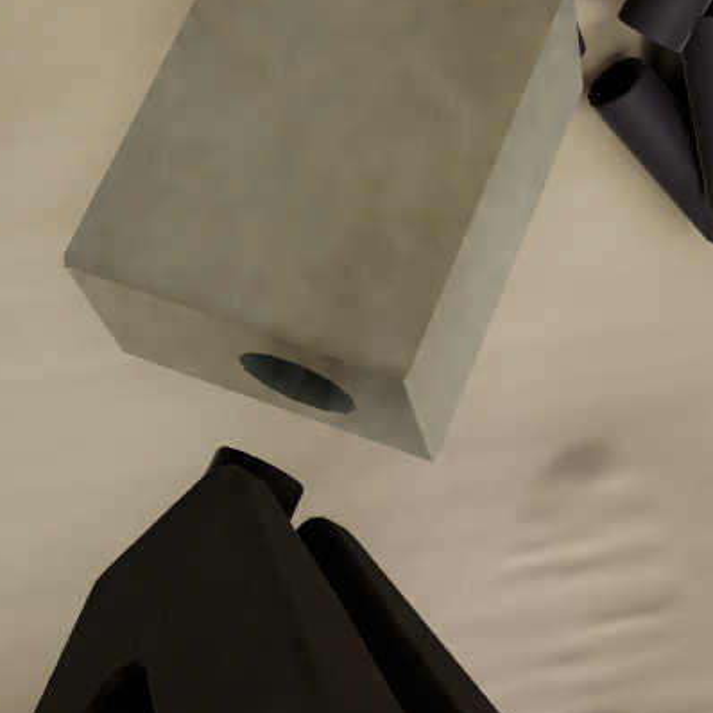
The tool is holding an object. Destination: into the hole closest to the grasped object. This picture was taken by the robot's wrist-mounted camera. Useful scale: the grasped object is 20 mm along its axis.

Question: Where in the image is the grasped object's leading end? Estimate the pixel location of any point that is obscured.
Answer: (261, 467)

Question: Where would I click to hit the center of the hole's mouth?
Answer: (297, 383)

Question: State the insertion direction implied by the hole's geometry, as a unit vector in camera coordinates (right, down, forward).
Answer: [0.38, -0.82, 0.43]

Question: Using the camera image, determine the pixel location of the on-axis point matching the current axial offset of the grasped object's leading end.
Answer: (266, 452)

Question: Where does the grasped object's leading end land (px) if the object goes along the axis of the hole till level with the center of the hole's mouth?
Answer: (291, 400)

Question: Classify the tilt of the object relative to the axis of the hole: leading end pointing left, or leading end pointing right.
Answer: right

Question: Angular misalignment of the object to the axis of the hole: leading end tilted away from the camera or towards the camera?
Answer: towards

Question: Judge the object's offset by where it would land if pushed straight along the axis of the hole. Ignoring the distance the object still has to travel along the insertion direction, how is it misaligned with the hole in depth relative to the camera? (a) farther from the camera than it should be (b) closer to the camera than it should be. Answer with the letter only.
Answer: a

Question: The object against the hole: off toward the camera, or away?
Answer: away
